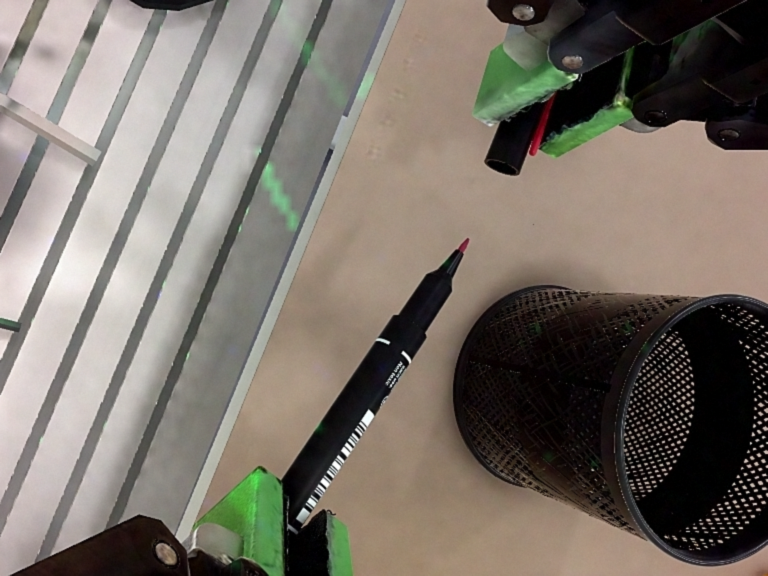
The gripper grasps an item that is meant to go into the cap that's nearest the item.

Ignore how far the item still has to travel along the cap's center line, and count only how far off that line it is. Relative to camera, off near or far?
Near
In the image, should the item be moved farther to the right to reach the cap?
Yes
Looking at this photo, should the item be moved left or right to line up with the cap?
It should be moved right.
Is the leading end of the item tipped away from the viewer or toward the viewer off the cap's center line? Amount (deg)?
Away, 13°
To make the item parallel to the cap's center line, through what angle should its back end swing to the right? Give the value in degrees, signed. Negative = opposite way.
11
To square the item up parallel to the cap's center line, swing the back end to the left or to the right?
Right
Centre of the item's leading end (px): [468, 238]
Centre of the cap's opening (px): [501, 167]
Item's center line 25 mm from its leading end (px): [421, 309]
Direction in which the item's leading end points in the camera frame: [0.54, -0.78, 0.32]
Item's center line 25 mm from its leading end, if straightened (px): [436, 322]
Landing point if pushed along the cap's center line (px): [499, 160]
